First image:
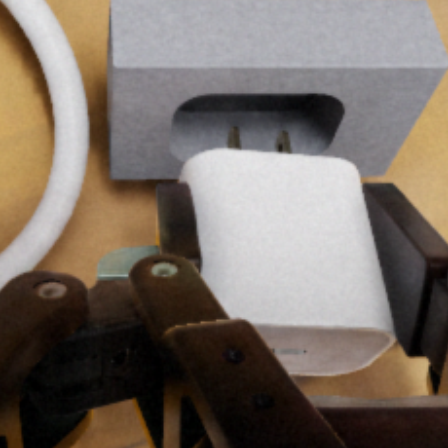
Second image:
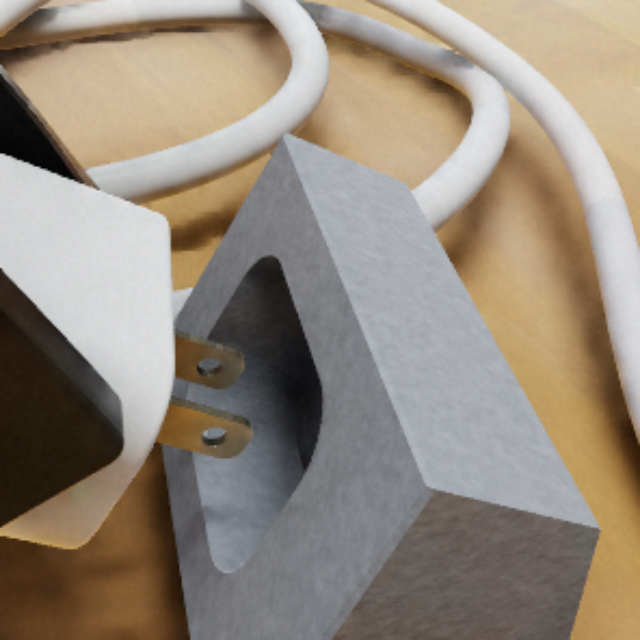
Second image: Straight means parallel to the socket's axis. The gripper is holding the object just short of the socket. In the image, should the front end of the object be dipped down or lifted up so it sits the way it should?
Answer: up
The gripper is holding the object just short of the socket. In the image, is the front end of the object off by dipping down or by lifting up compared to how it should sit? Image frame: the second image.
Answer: down
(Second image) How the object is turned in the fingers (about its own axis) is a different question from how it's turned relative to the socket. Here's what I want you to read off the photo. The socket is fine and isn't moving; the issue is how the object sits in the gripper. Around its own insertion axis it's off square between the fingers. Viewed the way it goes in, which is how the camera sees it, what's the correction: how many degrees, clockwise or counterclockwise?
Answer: 8.2 degrees counterclockwise
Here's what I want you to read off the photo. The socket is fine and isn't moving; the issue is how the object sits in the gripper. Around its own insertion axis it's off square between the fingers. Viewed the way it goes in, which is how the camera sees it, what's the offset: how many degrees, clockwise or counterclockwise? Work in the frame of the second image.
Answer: 8.2 degrees clockwise
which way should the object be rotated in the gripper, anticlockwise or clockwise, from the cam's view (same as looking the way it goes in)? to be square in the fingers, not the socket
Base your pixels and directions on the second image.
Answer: anticlockwise
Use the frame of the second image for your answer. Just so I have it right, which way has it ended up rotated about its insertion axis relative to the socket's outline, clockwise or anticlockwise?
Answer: Clockwise
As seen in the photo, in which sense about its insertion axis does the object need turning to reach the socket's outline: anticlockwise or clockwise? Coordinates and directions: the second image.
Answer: anticlockwise
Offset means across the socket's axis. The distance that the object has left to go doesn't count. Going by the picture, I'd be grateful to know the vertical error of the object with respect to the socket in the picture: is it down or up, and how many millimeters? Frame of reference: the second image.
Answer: Down, 0.7 mm
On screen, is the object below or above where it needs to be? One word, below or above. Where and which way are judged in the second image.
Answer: below
